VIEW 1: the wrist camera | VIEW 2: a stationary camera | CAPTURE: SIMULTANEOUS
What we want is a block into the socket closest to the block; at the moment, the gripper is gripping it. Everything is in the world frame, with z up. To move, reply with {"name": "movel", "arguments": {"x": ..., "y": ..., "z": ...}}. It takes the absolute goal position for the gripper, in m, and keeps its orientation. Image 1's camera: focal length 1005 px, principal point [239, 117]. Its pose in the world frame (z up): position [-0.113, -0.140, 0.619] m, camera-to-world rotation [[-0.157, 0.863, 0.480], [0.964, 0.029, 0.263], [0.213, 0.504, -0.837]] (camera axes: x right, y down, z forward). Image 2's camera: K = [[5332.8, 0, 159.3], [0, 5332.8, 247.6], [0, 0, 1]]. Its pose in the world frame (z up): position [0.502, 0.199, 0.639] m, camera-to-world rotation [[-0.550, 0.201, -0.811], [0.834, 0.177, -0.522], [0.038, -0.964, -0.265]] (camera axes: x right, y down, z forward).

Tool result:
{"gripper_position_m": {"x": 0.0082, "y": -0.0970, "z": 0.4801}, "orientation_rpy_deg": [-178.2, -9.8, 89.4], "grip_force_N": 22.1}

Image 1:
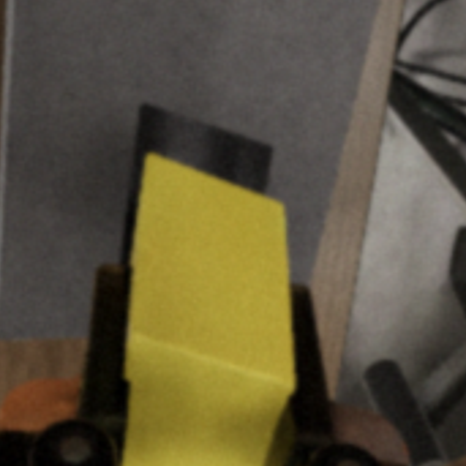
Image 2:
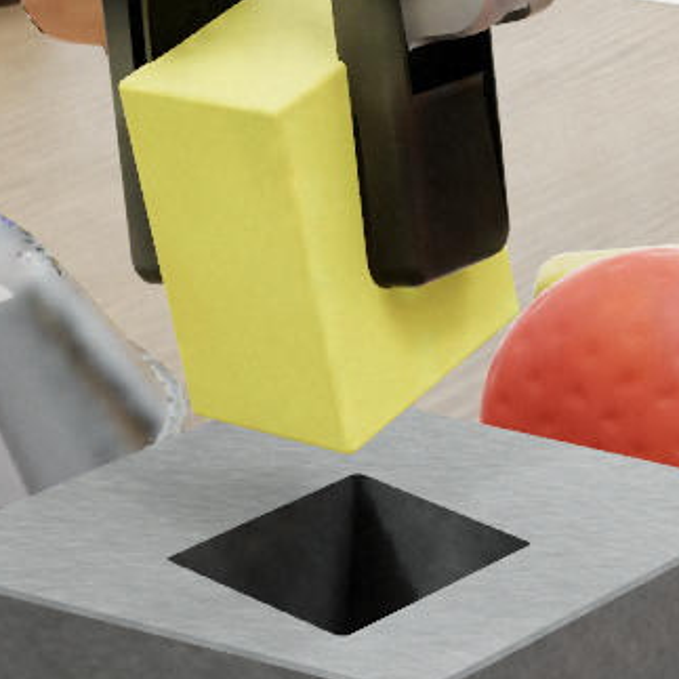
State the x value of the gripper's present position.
0.0082
